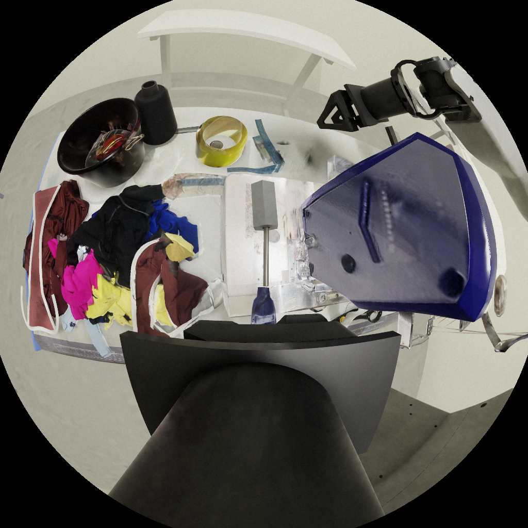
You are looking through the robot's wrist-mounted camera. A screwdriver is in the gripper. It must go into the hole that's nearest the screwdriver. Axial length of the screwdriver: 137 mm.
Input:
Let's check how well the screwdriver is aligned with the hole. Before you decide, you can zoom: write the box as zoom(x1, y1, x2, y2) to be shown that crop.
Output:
zoom(200, 190, 300, 290)
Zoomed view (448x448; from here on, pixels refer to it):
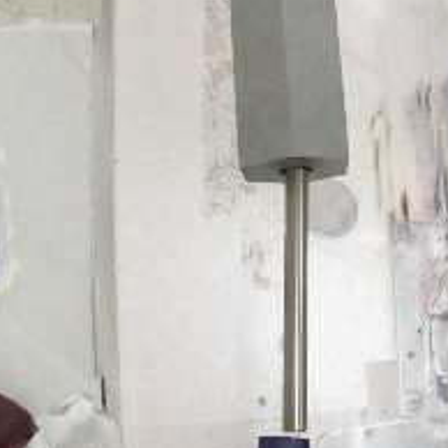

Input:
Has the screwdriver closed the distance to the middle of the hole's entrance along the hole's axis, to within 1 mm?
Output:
Yes

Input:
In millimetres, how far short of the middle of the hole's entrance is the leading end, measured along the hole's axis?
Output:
0.5 mm

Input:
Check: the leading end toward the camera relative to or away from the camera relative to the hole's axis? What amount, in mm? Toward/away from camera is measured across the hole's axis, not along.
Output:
Toward, 2.4 mm

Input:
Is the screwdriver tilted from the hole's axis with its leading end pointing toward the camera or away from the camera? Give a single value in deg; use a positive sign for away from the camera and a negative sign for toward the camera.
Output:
5.6

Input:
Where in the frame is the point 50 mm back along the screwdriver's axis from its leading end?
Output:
(297, 422)

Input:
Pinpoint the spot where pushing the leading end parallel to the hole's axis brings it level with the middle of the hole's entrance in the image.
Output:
(296, 168)

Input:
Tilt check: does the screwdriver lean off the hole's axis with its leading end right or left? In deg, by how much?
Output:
Right, 3.7°

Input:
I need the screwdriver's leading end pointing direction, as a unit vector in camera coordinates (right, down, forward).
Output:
[0.00, -0.99, 0.15]

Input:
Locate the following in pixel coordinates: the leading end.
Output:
(296, 170)

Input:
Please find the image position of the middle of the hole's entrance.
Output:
(295, 171)
